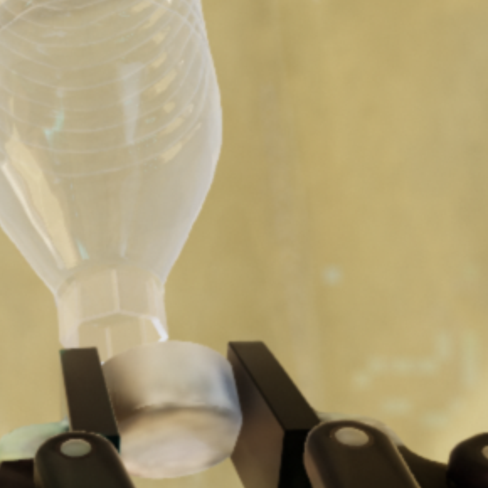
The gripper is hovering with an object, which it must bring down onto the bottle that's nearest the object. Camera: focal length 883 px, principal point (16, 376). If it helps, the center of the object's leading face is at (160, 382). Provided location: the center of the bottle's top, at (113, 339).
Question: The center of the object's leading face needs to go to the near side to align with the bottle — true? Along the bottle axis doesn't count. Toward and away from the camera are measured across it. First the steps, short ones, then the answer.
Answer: Leading end at (160, 382), bottle at (113, 339)
Gap along the axis ≈ 16.6 mm
Pushed straight on, it lands at (151, 310)
Its miss has a component of 24.3 px to the near side
Scale that way ≈ 2.57 px/mm
Offset = 24.3 / 2.57 = 9.5 mm
=> No
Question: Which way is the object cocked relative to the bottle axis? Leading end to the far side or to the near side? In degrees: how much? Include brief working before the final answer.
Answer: Leading end at (160, 382)
10 mm back along its center line: (166, 425)
If it were straight, that would be at (165, 428)
The difference has a component of 2.3 px to the near side
At about 2.31 px/mm, that's 2.3 / 2.31 = 1.0 mm
Its back end leans asin(1.0 / 10) = 6° that way, so its leading end points to the far side
=> 6° to the far side
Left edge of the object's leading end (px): (87, 390)
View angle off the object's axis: 56°
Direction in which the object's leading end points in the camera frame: [-0.03, -0.81, 0.58]
